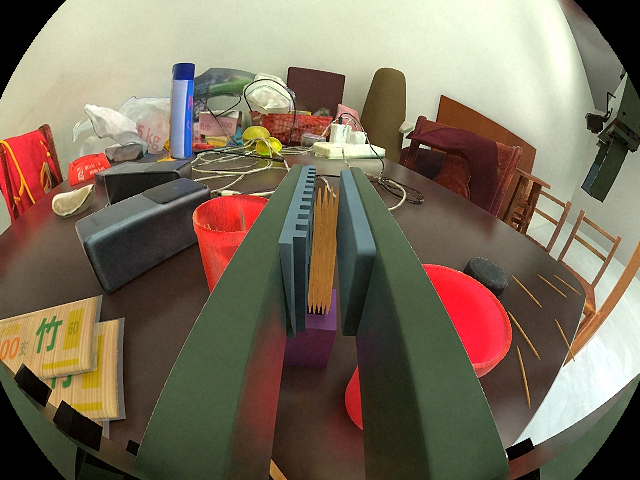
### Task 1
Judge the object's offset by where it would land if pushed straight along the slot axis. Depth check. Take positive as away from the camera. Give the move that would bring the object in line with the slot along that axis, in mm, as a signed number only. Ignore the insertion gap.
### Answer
+4.2
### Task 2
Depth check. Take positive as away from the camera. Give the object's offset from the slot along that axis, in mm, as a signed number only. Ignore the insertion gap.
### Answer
-4.2
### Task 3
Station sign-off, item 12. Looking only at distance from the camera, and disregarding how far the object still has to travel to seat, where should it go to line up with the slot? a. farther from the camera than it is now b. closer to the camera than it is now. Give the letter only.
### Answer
a
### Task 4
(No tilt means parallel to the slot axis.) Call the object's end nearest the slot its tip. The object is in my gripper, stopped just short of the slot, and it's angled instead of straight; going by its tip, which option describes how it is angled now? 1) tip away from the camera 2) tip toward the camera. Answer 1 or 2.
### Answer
1
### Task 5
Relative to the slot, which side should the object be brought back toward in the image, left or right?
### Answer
Left
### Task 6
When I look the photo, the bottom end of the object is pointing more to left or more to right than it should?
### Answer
right
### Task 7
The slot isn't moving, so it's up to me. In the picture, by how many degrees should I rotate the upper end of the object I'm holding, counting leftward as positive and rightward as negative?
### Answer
-4°
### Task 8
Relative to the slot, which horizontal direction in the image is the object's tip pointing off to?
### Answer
Right
